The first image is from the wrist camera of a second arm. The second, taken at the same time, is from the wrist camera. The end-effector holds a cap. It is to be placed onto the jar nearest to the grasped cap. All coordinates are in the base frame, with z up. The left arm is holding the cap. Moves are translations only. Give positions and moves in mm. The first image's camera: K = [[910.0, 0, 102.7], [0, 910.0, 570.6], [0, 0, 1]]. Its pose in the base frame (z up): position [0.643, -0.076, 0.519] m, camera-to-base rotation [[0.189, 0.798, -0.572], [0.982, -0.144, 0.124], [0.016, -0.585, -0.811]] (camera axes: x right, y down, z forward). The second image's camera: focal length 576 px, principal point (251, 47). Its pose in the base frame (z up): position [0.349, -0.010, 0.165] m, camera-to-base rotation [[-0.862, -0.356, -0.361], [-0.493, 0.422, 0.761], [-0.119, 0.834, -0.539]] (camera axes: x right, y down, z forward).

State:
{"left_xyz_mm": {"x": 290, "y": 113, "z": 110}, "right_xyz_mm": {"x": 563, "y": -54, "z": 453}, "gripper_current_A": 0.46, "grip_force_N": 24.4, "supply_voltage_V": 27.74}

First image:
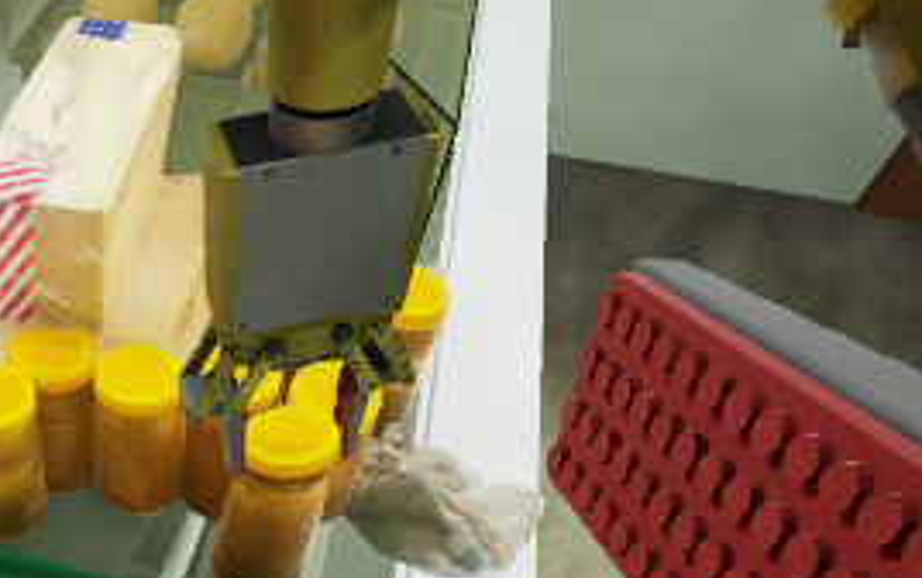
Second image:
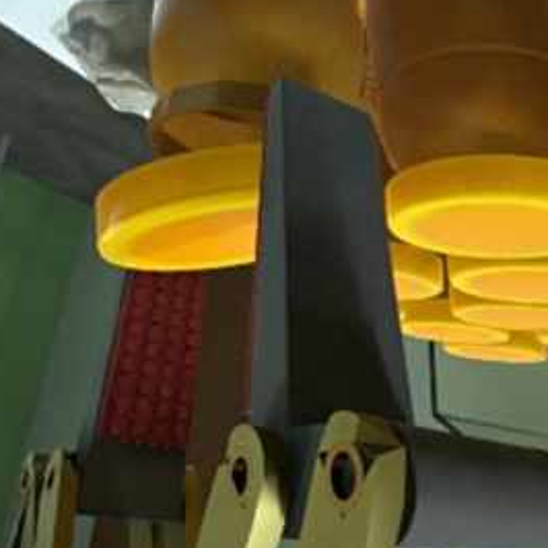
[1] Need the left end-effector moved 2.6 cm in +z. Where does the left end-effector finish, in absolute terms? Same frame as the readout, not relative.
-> {"x": 290, "y": 113, "z": 136}
